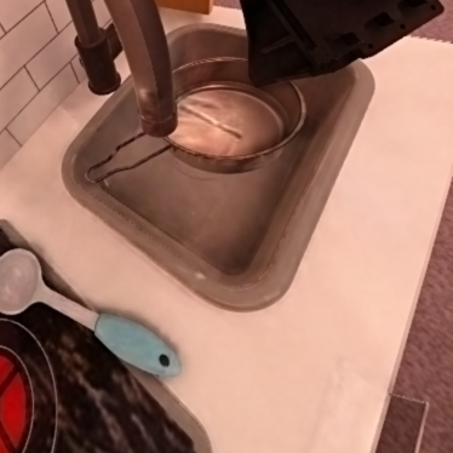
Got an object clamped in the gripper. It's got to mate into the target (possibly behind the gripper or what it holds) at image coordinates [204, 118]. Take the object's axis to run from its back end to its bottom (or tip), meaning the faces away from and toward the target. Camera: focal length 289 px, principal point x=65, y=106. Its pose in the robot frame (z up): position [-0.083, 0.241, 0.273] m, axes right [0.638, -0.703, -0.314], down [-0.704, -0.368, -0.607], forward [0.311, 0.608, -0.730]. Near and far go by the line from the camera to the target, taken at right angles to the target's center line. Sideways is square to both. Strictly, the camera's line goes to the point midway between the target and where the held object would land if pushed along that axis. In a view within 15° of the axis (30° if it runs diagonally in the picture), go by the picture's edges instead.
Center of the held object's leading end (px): x=218, y=126
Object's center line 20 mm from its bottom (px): x=218, y=109
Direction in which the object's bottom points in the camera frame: [0.34, 0.67, 0.66]
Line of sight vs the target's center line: 35 deg
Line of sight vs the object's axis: 39 deg
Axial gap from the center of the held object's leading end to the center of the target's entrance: 16.5 mm
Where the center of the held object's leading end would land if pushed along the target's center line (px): x=216, y=137
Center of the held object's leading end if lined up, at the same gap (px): x=205, y=107

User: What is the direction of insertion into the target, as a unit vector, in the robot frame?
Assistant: [0.00, 0.00, -1.00]

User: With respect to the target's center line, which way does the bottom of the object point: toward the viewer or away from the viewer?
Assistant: Toward

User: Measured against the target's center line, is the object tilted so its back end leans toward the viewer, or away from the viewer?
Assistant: Away

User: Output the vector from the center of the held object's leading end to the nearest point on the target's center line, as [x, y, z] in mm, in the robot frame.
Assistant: [12.6, 16.2, 0.0]

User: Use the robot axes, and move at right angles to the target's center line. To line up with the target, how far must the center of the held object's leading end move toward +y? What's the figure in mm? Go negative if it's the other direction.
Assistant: 16.2

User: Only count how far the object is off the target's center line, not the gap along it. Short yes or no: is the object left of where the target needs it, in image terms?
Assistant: No

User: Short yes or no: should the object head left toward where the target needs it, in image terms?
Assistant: Yes

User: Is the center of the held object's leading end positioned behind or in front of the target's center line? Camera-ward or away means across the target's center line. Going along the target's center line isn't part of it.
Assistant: In front

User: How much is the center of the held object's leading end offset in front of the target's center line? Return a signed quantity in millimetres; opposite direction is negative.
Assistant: 17.6

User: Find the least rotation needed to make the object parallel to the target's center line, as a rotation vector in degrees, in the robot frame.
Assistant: [5, -3, 0]
